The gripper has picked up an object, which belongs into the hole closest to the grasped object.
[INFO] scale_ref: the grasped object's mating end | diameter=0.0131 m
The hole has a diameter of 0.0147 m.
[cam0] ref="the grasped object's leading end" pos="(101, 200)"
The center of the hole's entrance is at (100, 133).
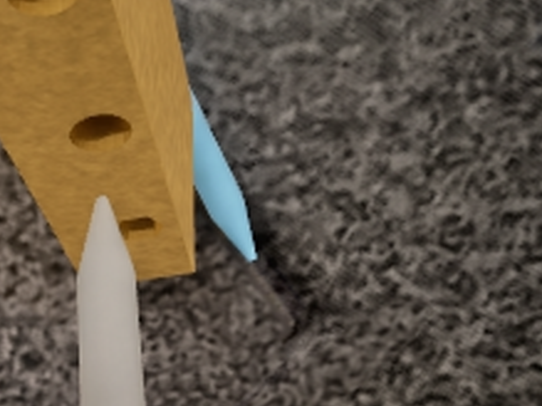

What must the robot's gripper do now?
Swing the object's tail end 2 deg left and 15 deg to the far side, pivoting on its leading end. Then guide it straight in.
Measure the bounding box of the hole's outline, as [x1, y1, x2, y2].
[69, 114, 132, 151]
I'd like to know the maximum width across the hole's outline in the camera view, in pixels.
64 px
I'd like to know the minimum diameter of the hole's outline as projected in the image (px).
37 px
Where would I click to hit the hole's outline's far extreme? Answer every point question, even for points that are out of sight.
(100, 152)
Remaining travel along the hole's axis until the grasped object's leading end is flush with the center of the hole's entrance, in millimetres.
17 mm
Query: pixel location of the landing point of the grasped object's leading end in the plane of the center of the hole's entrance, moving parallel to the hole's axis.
(101, 133)
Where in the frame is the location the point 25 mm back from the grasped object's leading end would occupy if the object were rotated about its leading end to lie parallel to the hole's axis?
(101, 302)
